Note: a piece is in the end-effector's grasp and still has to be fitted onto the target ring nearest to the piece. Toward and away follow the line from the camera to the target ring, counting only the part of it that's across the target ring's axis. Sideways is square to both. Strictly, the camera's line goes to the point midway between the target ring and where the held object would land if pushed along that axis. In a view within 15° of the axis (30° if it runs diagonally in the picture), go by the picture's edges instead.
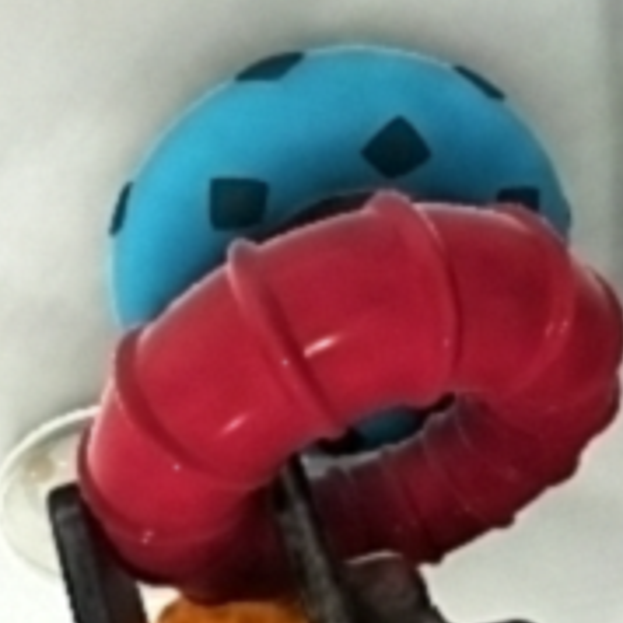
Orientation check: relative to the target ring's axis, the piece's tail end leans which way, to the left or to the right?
right
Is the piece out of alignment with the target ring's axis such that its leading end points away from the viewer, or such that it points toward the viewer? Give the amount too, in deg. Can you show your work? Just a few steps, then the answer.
If it were straight, the piece would be seen about 45° from end-on
It's seen about 56° from end-on
Its tail end leans 56 - 45 = 11° away from the viewer, so its leading end points toward the viewer
Final answer: 11 deg toward
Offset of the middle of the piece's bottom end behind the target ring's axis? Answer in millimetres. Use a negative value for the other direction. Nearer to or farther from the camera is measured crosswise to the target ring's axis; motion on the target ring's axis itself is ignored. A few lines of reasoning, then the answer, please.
Leading end at x=340, y=380, target ring at x=367, y=322
Gap along the axis ≈ 11.2 mm
Pushed straight on, it lands at x=328, y=341
Its miss has a component of 4.6 px away from the viewer
Scale that way ≈ 3.88 px/mm
Offset = 4.6 / 3.88 = 1.2 mm
Final answer: 1.2
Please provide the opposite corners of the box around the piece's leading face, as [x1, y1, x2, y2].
[109, 196, 542, 500]
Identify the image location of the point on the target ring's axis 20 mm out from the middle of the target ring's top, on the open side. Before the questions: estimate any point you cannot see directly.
x=395, y=395
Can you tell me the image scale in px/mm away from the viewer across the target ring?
3.9
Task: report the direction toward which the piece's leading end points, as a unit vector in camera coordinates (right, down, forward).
[-0.24, -0.82, 0.51]
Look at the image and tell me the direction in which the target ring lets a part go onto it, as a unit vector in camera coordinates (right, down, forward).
[-0.10, -0.75, 0.65]
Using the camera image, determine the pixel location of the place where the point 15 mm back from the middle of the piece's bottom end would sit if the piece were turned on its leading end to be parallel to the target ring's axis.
x=359, y=441
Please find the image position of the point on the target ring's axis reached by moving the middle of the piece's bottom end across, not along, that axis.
x=382, y=361
